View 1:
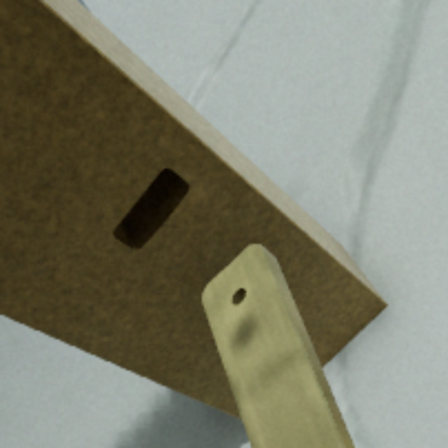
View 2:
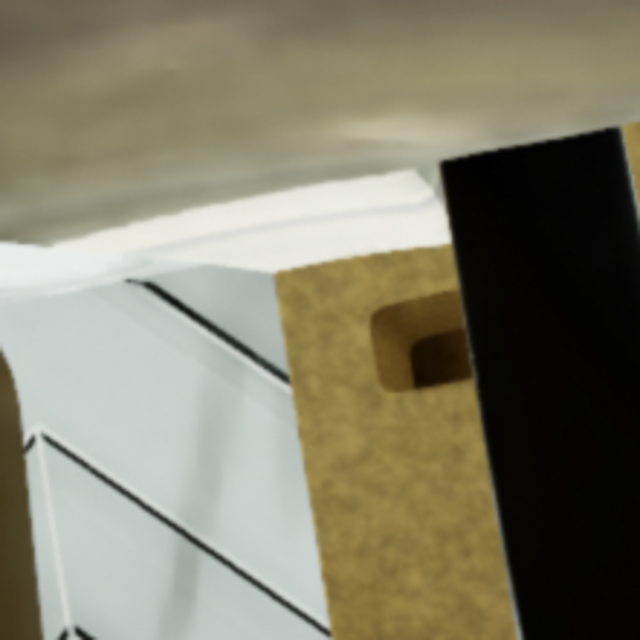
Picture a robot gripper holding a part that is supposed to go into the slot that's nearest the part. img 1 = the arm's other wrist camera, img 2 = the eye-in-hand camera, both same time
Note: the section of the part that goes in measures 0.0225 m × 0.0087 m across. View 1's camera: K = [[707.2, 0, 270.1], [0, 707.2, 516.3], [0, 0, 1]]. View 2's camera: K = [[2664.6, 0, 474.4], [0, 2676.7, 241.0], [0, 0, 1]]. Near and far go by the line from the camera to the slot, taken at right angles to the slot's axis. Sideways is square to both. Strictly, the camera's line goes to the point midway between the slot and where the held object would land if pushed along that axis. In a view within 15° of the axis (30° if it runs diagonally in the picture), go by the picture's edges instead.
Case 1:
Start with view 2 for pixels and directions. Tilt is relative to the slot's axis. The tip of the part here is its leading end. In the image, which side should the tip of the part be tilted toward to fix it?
Right
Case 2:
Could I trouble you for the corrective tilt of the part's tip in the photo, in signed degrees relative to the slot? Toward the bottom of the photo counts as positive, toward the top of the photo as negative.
+7°
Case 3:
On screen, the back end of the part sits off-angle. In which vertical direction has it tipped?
Down
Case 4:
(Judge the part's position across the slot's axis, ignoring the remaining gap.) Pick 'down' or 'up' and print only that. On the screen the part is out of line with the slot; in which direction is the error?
up
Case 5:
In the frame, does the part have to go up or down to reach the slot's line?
It has to go down in the frame.
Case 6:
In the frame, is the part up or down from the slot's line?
It's up from the line in the frame.
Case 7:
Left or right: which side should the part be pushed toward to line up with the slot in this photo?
right
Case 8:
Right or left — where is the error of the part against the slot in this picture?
Left
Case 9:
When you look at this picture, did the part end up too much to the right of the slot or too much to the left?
left
